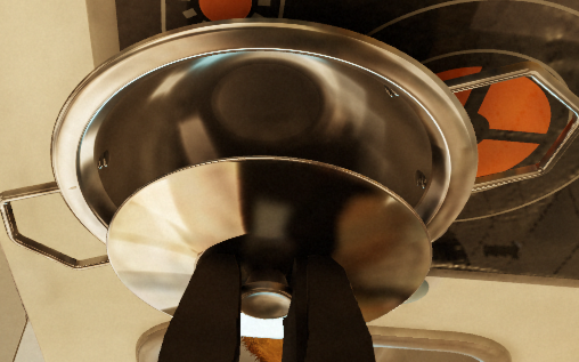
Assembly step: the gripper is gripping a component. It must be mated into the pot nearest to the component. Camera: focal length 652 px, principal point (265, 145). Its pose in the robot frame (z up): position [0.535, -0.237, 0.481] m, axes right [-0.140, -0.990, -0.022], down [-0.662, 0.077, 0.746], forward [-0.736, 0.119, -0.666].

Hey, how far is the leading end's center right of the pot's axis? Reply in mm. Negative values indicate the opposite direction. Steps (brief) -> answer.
Leading end at (267, 261), pot at (264, 189)
Gap along the axis ≈ 9.0 mm
Pushed straight in, it lands at (268, 232)
Its miss has a component of 5.2 px right
Scale that way ≈ 3.88 px/mm
Offset = 5.2 / 3.88 = 1.3 mm
Answer: +1.3
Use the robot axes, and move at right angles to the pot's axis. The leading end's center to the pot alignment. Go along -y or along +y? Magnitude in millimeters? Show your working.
Move right ≈ -1.3 mm, along [-0.15, -0.99, 0.00]
Move farther from the camera ≈ -18.6 mm, along [-0.99, 0.15, 0.00]
y: -1.3 × -0.99 + -18.6 × 0.15 = -1.5 mm
Answer: -y, 1.5 mm
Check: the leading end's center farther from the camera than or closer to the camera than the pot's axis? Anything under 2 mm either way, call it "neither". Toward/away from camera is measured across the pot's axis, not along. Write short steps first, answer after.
Leading end at (267, 261), pot at (264, 189)
Gap along the axis ≈ 9.0 mm
Pushed straight in, it lands at (268, 232)
Its miss has a component of 42.6 px farther from the camera
Scale that way ≈ 2.29 px/mm
Offset = 42.6 / 2.29 = 18.6 mm
Answer: Farther
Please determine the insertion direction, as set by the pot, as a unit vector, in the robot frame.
[0.00, 0.00, -1.00]
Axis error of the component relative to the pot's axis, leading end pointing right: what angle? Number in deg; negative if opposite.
+1
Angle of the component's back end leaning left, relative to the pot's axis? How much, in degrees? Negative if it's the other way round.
+1
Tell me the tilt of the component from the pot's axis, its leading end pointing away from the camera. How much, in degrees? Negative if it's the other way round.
+1
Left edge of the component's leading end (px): (108, 254)
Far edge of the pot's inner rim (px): (262, 281)
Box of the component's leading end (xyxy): [106, 154, 430, 336]
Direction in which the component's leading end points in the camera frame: [0.04, -0.74, 0.68]
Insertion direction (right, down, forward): [0.02, -0.75, 0.67]
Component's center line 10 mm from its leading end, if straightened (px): (267, 296)
